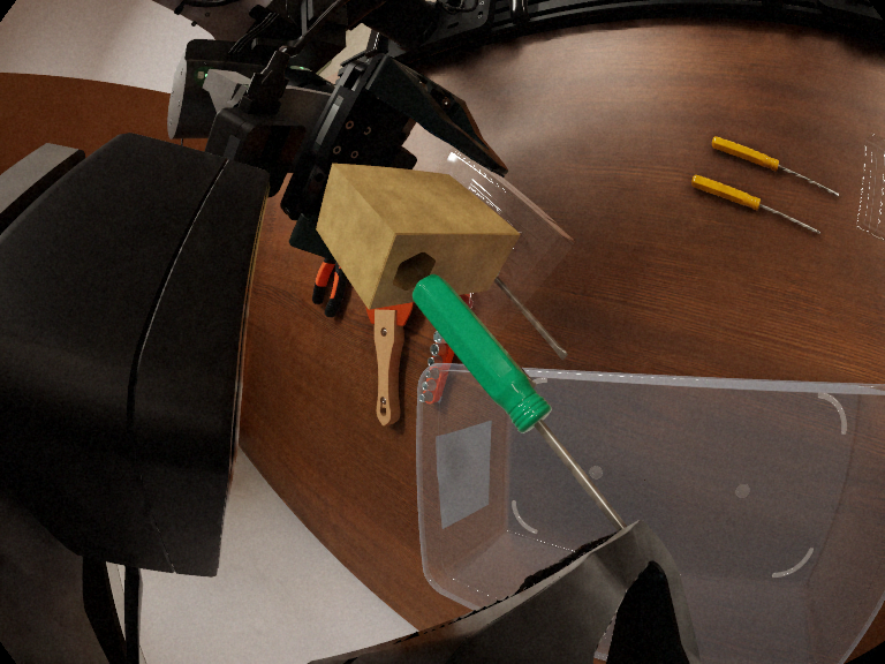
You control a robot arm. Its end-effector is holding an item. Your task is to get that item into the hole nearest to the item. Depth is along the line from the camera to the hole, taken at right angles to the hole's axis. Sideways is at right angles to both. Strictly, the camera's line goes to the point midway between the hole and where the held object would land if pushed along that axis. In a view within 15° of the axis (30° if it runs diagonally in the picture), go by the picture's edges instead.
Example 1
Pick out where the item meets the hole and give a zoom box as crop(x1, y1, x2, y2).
crop(310, 230, 510, 430)
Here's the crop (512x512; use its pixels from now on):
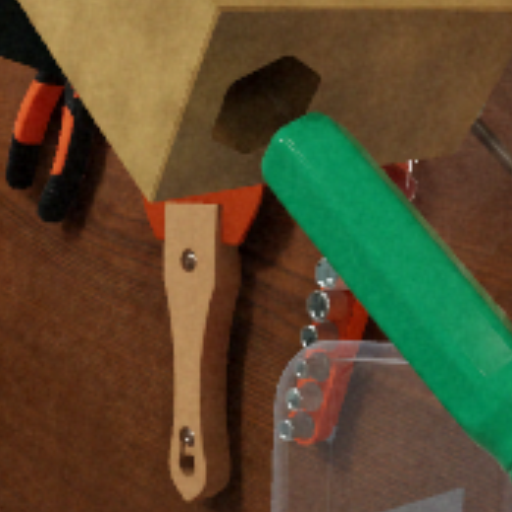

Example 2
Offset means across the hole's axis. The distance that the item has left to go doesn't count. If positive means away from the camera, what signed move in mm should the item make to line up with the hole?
+2 mm

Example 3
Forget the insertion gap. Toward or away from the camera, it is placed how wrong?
Too much toward the camera

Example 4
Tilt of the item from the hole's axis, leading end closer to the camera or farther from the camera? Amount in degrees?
Closer, 1°

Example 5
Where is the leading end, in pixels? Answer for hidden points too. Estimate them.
(293, 139)

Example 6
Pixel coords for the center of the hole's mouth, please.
(266, 106)

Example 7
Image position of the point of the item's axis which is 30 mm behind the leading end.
(446, 325)

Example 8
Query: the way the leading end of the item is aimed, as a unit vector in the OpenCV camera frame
[-0.56, -0.71, 0.44]

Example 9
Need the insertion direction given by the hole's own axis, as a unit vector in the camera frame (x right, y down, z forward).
[-0.55, -0.70, 0.45]

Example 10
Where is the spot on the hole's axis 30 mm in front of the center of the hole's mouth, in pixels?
(408, 277)

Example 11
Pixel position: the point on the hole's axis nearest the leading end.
(299, 145)

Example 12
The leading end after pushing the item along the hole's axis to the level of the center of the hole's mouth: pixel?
(261, 100)

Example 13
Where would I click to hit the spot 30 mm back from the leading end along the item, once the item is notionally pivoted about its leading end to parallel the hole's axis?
(446, 324)
